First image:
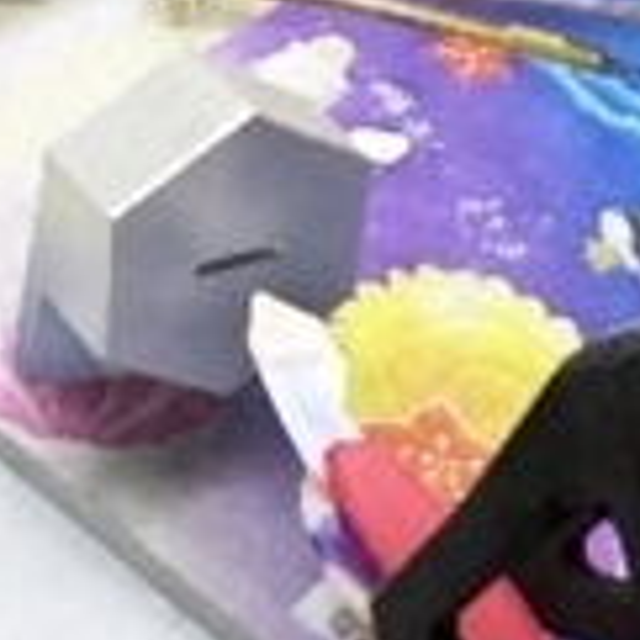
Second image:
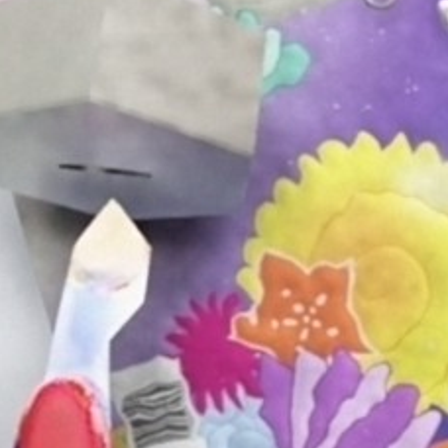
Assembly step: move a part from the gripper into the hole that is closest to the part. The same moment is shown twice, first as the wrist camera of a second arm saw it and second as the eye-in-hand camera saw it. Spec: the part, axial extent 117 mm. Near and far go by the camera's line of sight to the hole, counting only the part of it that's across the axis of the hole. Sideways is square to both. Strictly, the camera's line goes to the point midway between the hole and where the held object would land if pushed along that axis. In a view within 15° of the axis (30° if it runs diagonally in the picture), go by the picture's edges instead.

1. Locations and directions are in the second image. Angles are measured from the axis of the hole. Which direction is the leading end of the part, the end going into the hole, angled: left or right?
left
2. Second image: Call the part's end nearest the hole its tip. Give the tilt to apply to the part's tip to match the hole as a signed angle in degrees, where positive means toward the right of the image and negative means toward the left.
+5°
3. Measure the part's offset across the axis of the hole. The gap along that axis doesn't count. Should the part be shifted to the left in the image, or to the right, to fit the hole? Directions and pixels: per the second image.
It should be shifted to the left.
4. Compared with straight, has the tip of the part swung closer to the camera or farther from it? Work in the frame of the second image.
closer
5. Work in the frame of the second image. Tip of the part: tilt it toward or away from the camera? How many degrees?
Away, 16°
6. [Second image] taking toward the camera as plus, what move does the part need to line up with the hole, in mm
+5 mm
